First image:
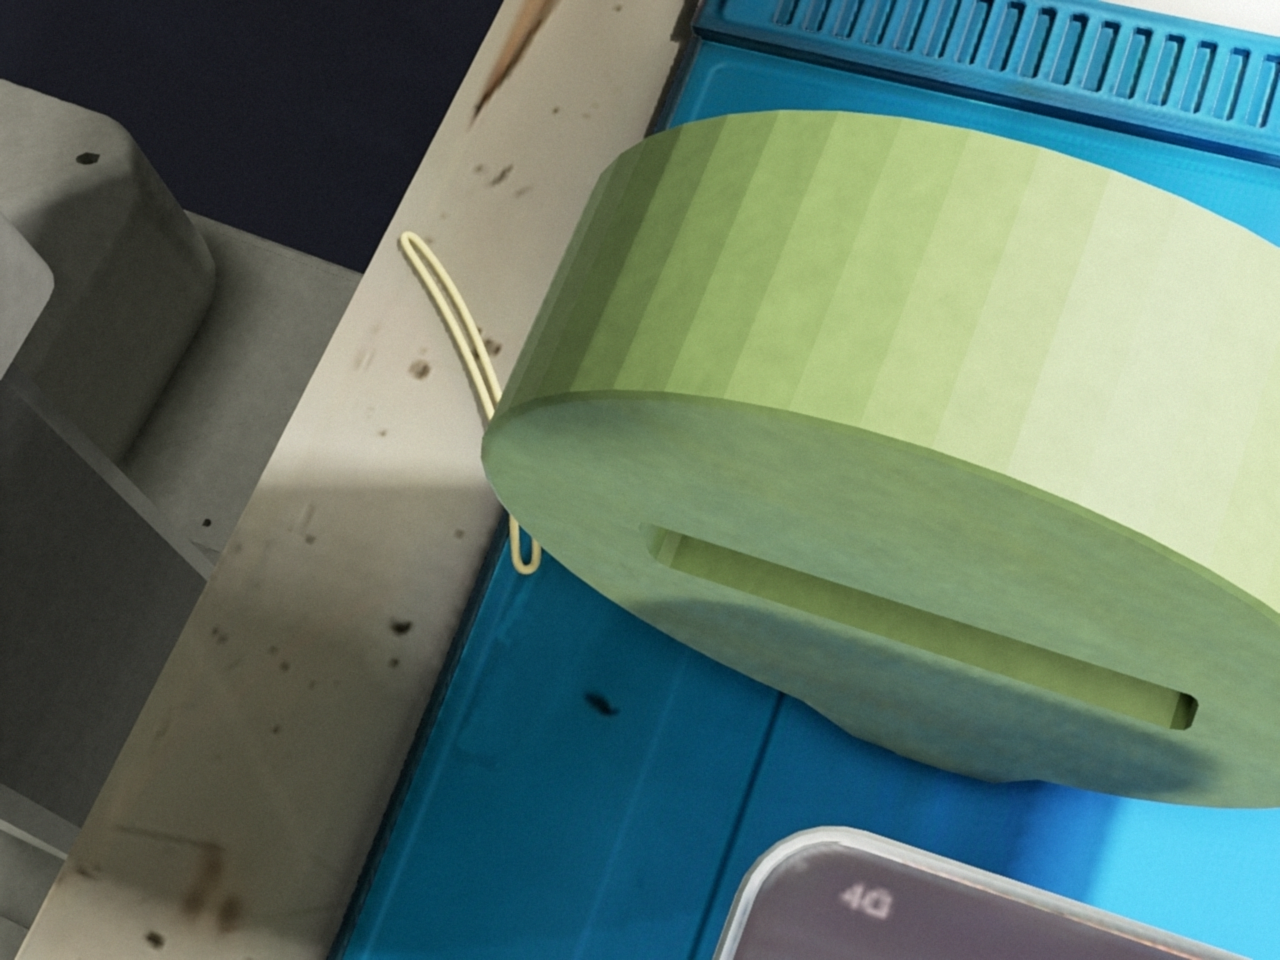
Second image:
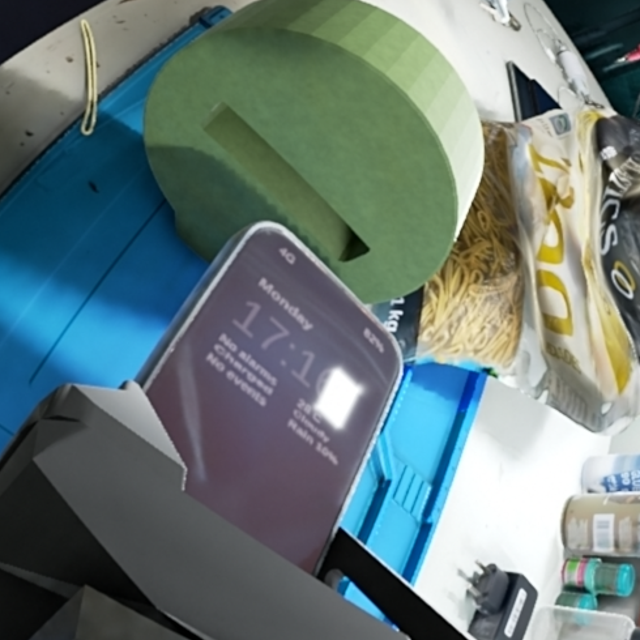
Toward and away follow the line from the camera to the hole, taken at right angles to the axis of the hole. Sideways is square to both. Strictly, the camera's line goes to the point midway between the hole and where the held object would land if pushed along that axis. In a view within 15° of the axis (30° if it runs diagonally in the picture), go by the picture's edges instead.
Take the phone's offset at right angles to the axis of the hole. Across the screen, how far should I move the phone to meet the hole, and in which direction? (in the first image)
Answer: 29.6 mm to the left

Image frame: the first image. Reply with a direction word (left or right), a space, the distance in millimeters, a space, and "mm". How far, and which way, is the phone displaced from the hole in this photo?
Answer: right 29.6 mm

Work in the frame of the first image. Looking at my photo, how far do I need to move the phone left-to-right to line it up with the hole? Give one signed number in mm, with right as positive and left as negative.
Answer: -29.6 mm

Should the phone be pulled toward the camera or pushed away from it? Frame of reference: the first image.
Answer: pushed

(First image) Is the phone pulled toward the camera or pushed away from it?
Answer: pulled
